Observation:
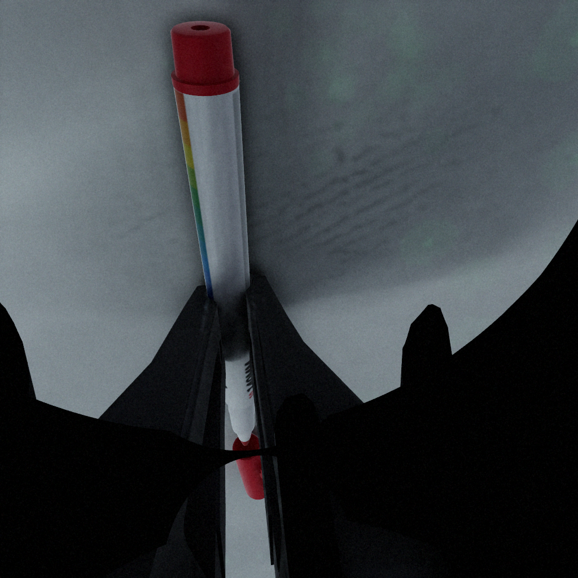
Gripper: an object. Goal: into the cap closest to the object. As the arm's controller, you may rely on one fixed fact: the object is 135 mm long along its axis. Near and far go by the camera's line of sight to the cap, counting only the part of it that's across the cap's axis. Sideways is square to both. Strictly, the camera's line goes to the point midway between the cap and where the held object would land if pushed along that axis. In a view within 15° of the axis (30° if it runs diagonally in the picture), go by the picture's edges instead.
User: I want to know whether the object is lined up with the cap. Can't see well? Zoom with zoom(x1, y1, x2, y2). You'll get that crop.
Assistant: zoom(190, 380, 290, 480)
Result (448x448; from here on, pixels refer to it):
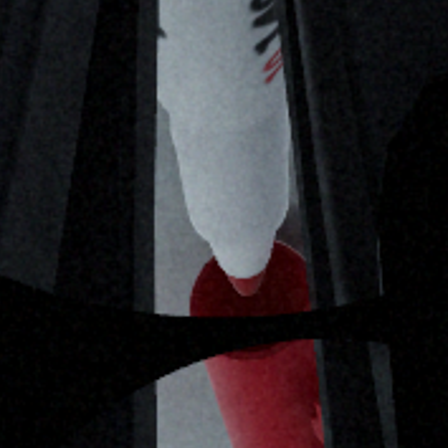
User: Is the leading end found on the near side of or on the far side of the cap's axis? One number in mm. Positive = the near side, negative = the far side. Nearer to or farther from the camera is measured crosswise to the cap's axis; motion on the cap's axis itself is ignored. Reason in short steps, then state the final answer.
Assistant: Leading end at (247, 288), cap at (252, 297)
Gap along the axis ≈ 2.6 mm
Pushed straight in, it lands at (252, 301)
Its miss has a component of 3.9 px to the near side
Scale that way ≈ 11.13 px/mm
Offset = 3.9 / 11.13 = 0.4 mm
Answer: +0.4
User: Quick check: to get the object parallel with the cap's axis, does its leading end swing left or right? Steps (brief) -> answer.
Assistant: Leading end at (247, 288)
30 mm back along its center line: (227, 105)
If it were straight, that would be at (188, 103)
The difference has a component of 36.6 px right
At about 14.14 px/mm, that's 36.6 / 14.14 = 2.6 mm
Its back end leans asin(2.6 / 30) = 5° that way, so its leading end points left
Answer: right
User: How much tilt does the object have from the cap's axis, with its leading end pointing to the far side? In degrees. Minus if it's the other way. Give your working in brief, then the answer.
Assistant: Leading end at (247, 288)
30 mm back along its center line: (227, 105)
If it were straight, that would be at (188, 103)
The difference has a component of 14.8 px to the near side
At about 12.04 px/mm, that's 14.8 / 12.04 = 1.2 mm
Its back end leans asin(1.2 / 30) = 2° that way, so its leading end points to the far side
Answer: +2
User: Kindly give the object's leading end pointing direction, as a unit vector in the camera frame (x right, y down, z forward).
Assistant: [-0.03, 0.71, 0.71]
